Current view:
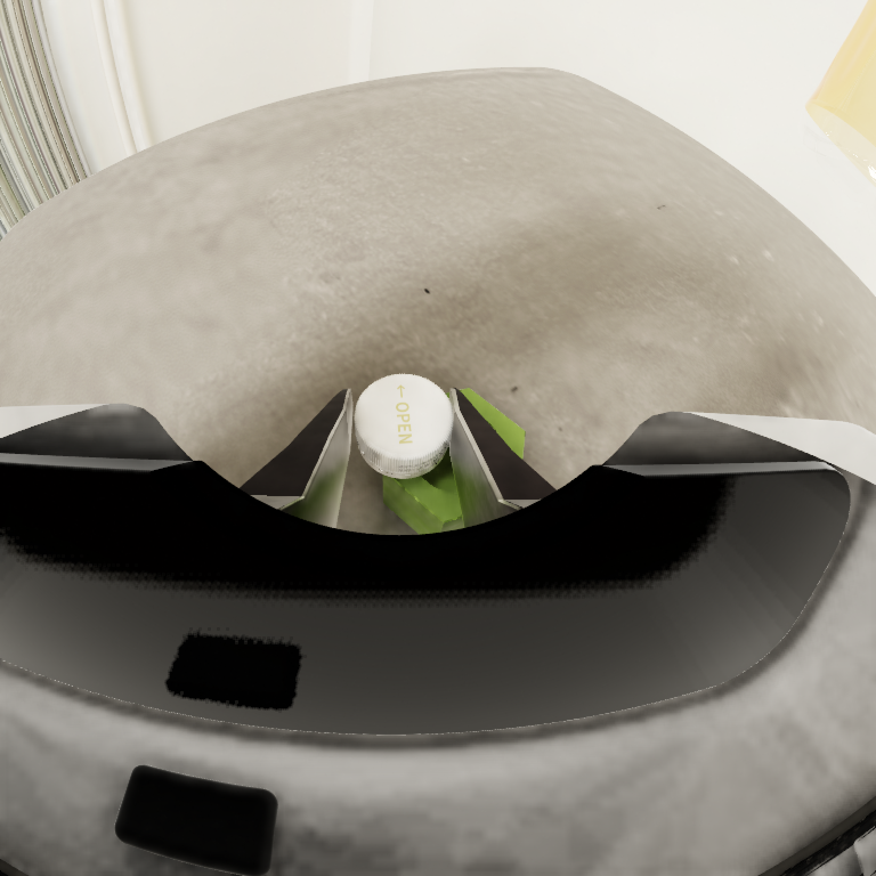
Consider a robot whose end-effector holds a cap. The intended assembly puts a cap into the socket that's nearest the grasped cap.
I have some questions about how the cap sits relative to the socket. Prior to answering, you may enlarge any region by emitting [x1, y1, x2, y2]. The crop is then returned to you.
[220, 260, 580, 620]
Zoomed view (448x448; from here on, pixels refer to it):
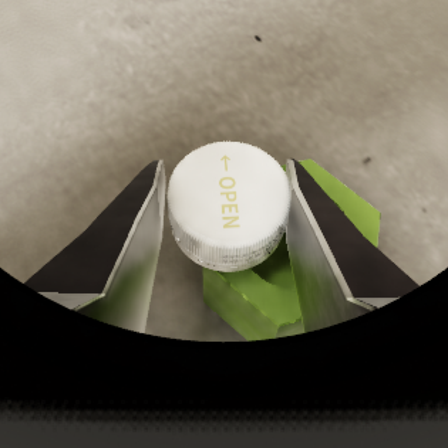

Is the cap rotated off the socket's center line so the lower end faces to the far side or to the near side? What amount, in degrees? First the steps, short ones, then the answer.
If it were straight, the cap would be seen about 28° from end-on
It's seen about 27° from end-on
Its rear end leans 28 - 27 = 1° to the near side, so its lower end points to the far side
=> far side, 1°

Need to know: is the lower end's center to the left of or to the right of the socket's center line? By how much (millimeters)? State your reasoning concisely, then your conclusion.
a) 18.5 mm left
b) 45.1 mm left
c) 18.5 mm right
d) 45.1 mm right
Lower end at (227, 219), socket at (296, 235)
Gap along the axis ≈ 2.3 mm
Pushed straight in, it lands at (227, 223)
Its miss has a component of 69.9 px left
Scale that way ≈ 3.77 px/mm
Offset = 69.9 / 3.77 = 18.5 mm
=> a

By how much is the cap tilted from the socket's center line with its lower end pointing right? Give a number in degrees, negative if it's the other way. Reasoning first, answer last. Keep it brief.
Lower end at (227, 219)
10 mm back along its center line: (229, 200)
If it were straight, that would be at (229, 200)
The difference has a component of 0.3 px left
At about 4.06 px/mm, that's 0.3 / 4.06 = 0.1 mm
Its rear end leans asin(0.1 / 10) = 1° that way, so its lower end points right
=> 1

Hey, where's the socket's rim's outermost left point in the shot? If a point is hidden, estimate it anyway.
(238, 223)

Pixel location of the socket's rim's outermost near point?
(287, 289)

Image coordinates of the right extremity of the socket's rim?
(353, 246)

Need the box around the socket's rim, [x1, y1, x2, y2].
[237, 185, 353, 290]

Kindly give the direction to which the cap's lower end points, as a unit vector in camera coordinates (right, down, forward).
[-0.10, 0.45, 0.89]

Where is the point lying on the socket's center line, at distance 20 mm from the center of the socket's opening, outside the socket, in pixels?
(308, 197)

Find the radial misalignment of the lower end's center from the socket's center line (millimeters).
18.5 mm
